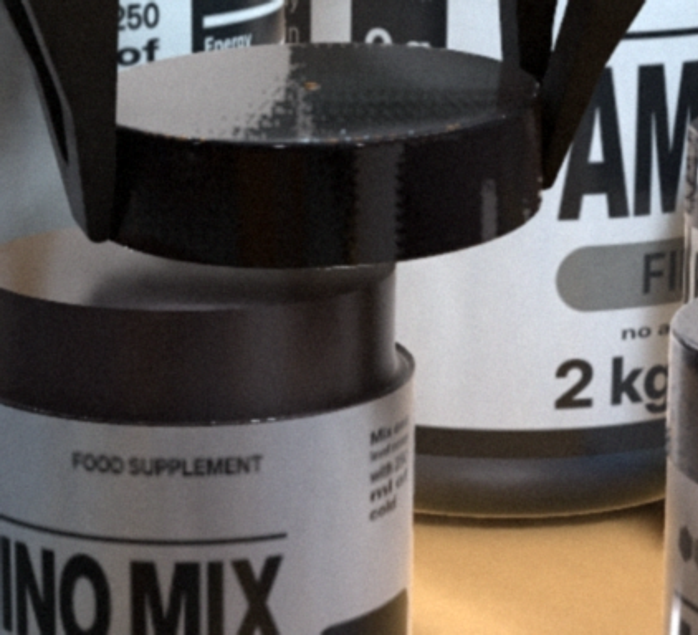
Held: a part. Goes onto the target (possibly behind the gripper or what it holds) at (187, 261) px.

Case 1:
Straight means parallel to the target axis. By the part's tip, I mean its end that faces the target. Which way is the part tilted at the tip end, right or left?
Right
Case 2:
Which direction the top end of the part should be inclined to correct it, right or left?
It should be inclined to the right.
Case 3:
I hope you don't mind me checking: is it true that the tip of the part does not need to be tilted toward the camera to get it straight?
No
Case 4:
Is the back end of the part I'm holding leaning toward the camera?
Yes.
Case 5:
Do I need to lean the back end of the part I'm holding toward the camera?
No.
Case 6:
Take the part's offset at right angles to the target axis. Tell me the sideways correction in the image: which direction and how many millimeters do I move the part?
Left, 25.4 mm
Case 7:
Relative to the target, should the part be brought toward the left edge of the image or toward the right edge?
It should be brought toward the left edge.
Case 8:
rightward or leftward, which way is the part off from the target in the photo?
rightward
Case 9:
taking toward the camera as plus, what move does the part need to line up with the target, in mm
+10.1 mm
